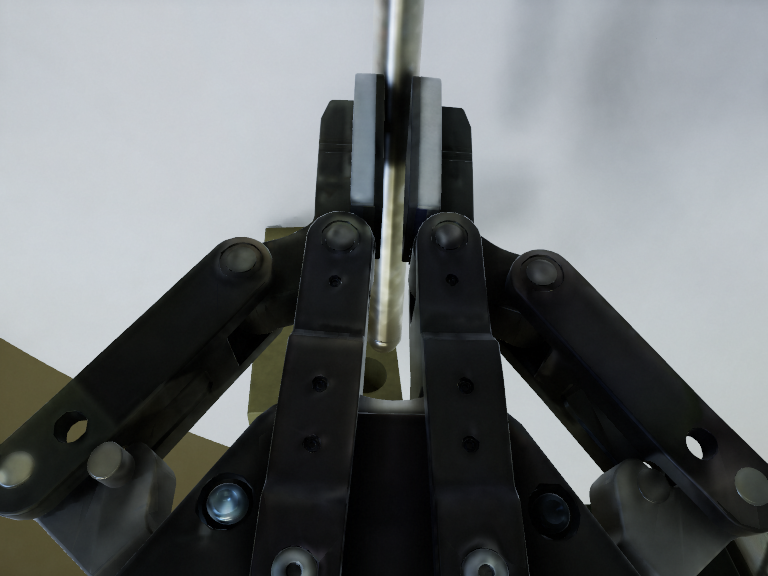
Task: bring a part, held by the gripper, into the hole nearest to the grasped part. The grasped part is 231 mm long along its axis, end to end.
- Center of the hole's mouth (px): (363, 374)
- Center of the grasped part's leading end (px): (383, 345)
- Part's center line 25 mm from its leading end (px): (386, 285)
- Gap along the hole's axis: 17.7 mm
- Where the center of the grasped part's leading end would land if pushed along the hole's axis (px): (382, 382)
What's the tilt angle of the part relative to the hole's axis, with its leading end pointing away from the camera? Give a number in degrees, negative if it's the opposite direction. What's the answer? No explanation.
0
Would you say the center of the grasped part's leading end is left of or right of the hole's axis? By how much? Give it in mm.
6.1 mm right
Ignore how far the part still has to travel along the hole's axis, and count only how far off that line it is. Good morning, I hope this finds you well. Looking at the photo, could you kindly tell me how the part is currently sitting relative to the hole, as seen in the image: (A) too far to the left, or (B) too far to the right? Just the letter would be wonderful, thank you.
B
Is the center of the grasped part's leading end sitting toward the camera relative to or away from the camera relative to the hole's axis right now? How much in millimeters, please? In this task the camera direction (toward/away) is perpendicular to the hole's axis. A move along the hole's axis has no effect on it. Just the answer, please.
3.5 mm toward
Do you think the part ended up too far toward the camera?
Yes
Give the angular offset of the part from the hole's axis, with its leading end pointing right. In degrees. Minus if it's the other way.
-1
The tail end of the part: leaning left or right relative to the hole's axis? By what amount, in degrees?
1° right
